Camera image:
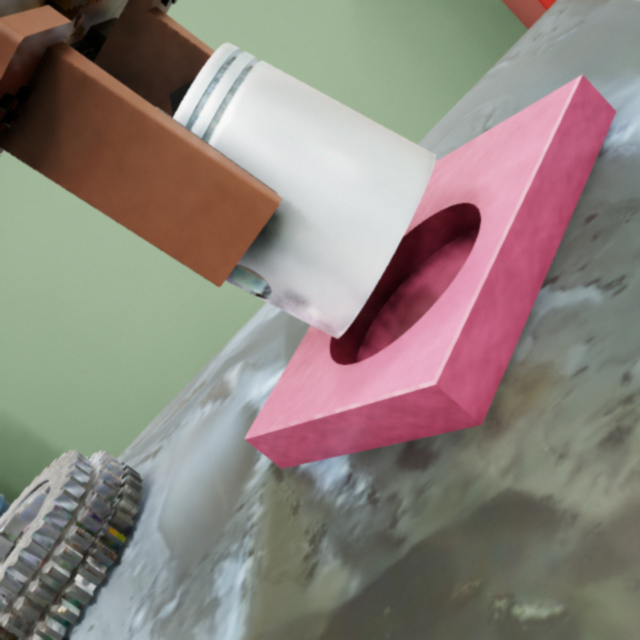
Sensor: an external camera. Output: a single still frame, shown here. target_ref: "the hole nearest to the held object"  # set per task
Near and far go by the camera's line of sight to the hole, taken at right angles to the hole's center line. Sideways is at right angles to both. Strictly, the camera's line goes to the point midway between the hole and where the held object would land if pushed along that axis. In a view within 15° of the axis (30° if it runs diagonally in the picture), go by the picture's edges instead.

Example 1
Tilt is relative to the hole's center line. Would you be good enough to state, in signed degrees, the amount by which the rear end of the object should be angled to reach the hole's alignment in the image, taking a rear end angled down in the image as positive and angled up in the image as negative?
-14°
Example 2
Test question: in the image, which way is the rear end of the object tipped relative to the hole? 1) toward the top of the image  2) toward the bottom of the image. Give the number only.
2
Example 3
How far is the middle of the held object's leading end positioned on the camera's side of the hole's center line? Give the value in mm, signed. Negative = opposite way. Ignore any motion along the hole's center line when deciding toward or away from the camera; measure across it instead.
-2
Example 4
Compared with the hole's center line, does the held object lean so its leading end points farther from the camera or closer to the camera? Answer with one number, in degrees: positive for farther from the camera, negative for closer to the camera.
-11
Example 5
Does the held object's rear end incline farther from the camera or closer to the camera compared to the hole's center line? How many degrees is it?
Farther, 11°
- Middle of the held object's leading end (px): (384, 247)
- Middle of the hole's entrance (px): (401, 282)
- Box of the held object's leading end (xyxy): [335, 154, 436, 338]
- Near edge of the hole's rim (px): (429, 308)
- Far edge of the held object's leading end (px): (378, 237)
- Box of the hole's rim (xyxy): [330, 202, 480, 364]
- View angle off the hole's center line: 71°
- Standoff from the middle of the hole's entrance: 10 mm
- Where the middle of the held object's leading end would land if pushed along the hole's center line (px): (409, 270)
